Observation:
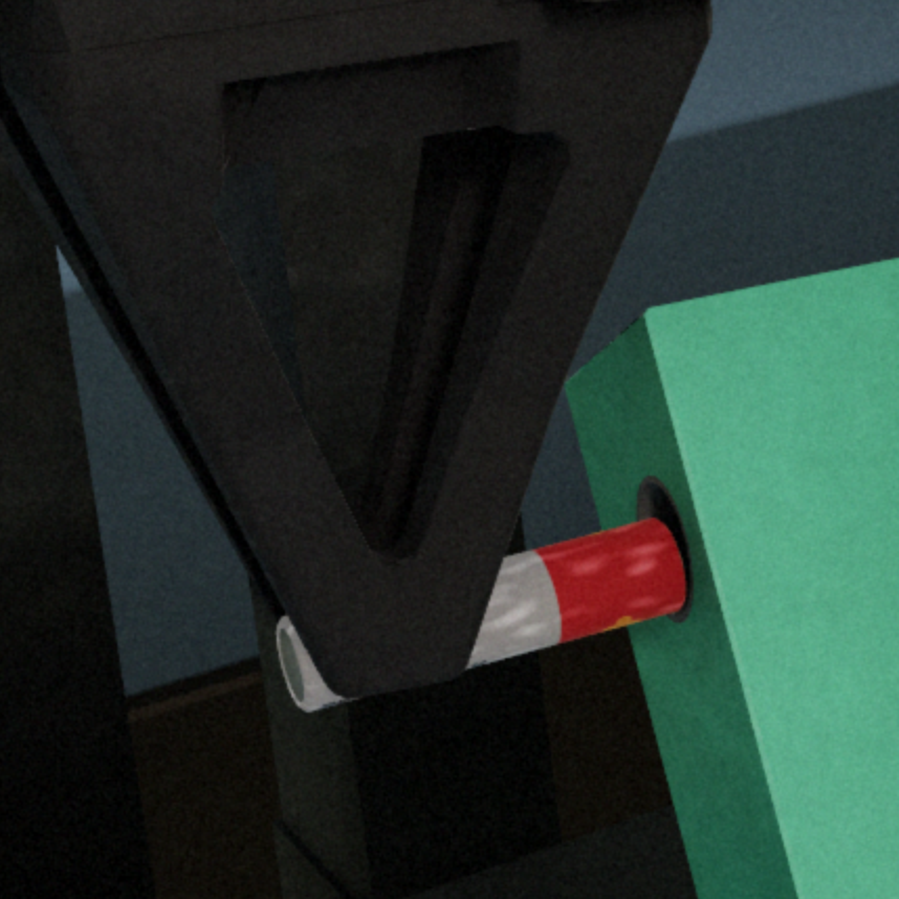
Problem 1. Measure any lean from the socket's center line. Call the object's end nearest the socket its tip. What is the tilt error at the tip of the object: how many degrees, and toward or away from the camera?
2° toward the camera
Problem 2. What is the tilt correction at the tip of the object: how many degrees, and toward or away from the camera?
2° away from the camera
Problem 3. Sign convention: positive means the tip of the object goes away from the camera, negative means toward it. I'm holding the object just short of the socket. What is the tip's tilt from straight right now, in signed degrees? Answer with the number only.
-2
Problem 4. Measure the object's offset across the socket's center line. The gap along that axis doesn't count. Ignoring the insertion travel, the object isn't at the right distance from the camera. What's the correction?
Move it farther from the camera.
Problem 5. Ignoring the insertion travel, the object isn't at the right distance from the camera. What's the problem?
It's too close to the camera.
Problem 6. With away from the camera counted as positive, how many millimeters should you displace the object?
5.2 mm
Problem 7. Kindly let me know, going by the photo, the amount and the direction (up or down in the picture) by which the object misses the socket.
Down, 1.5 mm
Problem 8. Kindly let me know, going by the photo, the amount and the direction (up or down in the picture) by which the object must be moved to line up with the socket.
Up, 1.5 mm
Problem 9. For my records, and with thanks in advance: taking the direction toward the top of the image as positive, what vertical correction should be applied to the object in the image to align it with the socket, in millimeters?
+1.5 mm
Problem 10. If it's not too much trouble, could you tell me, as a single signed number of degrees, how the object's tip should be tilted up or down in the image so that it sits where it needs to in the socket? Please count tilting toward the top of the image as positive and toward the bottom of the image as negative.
-3°
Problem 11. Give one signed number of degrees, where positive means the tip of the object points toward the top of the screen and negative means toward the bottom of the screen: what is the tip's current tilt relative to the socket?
3
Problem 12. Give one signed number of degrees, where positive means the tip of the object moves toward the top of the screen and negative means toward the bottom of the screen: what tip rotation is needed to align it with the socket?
-3
